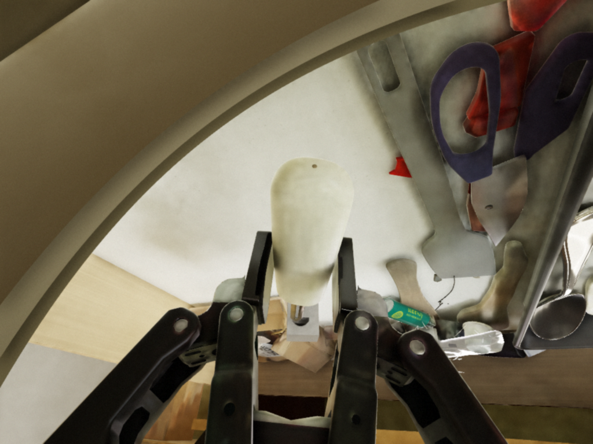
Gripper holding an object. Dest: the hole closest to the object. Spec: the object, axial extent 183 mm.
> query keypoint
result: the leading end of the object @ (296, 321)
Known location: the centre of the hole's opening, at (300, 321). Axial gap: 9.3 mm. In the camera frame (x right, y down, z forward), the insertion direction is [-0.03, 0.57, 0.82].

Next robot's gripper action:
Shift the object 4 mm right and 3 mm away from the camera. Then guide it straight in.
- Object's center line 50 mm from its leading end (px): (298, 301)
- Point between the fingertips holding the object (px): (305, 246)
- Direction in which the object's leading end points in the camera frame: [-0.04, 0.55, 0.84]
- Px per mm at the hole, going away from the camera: 1.2
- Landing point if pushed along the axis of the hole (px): (295, 324)
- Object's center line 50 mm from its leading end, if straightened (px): (298, 300)
